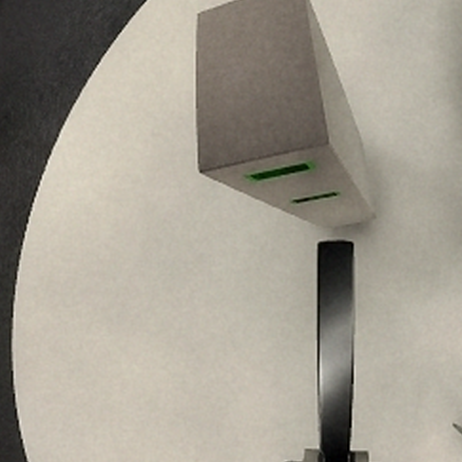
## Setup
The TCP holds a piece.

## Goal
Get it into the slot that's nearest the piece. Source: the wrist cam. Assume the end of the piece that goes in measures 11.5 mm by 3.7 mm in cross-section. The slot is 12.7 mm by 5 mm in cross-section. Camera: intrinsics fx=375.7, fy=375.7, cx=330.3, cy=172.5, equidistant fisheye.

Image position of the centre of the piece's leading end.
(335, 240)

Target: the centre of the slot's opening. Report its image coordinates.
(315, 197)

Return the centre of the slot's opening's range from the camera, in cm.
11.4 cm

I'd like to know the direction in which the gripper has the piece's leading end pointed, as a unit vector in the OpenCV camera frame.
[0.01, -1.00, 0.06]

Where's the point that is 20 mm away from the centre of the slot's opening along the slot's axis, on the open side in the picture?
(325, 263)

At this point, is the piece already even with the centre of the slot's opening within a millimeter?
no

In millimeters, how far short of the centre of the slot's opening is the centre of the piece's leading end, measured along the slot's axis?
13.6 mm

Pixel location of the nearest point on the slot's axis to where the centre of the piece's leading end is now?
(322, 242)

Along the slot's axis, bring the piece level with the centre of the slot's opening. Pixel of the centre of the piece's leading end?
(328, 197)

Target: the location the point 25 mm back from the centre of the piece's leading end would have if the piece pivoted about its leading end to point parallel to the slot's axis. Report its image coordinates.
(348, 322)

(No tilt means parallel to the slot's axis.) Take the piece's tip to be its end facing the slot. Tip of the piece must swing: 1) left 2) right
1

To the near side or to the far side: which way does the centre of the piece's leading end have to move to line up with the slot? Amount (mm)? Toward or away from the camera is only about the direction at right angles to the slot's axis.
Hard to tell from this view: probably between 4.0 mm to the near side and 8.0 mm to the far side. I'd look again from closer, or from another side.

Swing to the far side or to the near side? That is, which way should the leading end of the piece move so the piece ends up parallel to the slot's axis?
far side

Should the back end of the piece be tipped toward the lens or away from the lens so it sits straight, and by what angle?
Toward the lens, 12°

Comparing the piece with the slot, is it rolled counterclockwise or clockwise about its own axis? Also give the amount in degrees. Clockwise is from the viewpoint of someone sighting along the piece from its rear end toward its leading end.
21° clockwise

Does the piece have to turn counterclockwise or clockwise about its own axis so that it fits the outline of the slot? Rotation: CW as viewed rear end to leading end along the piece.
counterclockwise
